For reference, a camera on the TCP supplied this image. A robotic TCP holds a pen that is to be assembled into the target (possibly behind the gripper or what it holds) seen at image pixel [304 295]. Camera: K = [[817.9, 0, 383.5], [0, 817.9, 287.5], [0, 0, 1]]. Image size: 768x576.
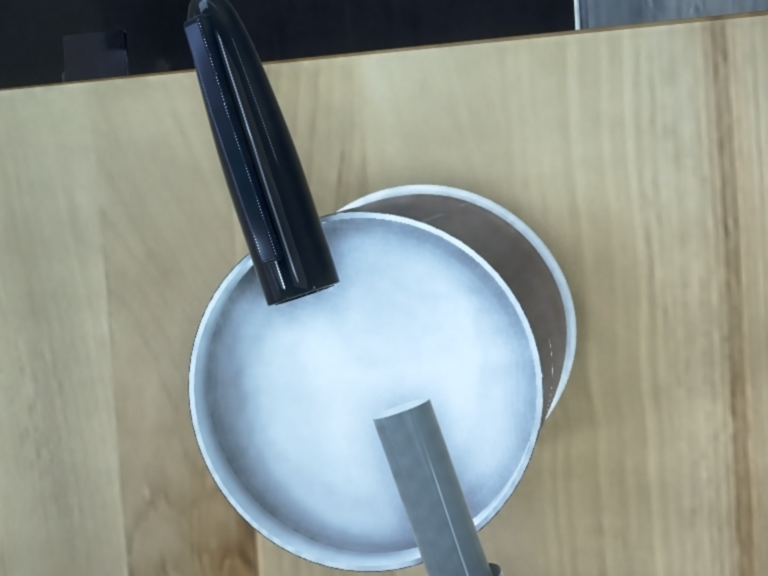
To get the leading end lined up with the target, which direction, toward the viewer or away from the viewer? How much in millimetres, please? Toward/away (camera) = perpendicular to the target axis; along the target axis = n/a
Hard to tell from this view: somewhere between 9.0 mm away and 23.0 mm away. I'd look again from closer, or from another side.

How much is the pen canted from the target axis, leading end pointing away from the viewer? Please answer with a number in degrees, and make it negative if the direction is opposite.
1

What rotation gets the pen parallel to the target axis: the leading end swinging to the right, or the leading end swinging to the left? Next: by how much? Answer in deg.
1° right
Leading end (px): (401, 408)
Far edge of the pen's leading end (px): (399, 405)
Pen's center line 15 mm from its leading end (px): (435, 505)
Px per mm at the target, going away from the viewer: 0.3
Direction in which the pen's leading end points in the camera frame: [-0.33, -0.94, 0.03]
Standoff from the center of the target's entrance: 20.7 mm
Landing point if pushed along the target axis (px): (356, 274)
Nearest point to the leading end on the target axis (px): (345, 416)
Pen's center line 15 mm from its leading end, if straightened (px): (433, 505)
